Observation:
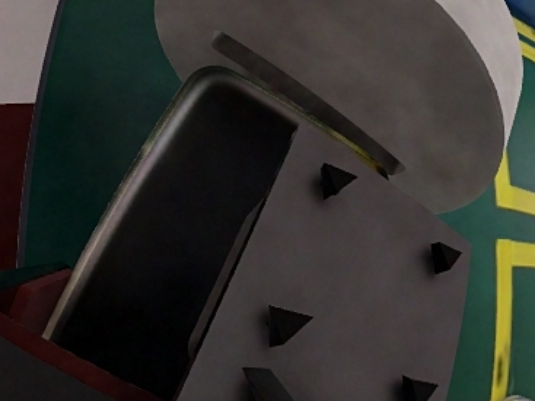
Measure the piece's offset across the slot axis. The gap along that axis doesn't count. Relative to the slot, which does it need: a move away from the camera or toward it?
toward
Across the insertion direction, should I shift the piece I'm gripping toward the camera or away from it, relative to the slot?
I should shift it toward the camera.
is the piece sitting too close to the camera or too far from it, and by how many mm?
too far from the camera, 2.3 mm
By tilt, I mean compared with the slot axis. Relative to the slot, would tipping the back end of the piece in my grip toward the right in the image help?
No
